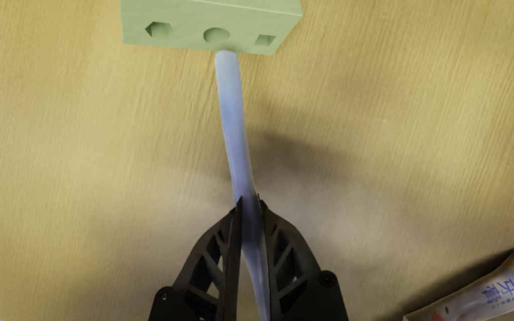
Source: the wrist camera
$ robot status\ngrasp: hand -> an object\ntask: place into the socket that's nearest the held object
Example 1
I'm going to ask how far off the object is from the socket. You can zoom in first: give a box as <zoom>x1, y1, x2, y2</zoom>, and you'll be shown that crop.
<zoom>120, 0, 310, 190</zoom>
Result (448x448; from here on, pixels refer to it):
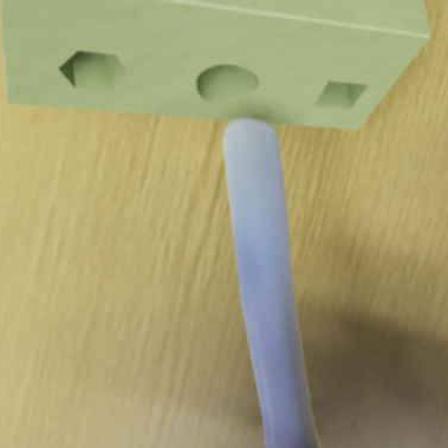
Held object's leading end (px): [246, 126]
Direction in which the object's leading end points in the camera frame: [-0.14, -0.97, 0.18]
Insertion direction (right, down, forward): [-0.15, -0.97, 0.17]
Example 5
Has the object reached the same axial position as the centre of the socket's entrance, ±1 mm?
No
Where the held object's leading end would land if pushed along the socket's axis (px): [238, 70]
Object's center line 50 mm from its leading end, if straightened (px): [273, 311]
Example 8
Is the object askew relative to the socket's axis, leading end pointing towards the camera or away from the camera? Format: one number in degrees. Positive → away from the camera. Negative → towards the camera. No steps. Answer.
1
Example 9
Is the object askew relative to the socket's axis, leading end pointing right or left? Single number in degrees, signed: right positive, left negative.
0
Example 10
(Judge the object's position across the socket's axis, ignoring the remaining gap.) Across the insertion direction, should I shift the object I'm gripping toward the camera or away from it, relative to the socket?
I should shift it away from the camera.
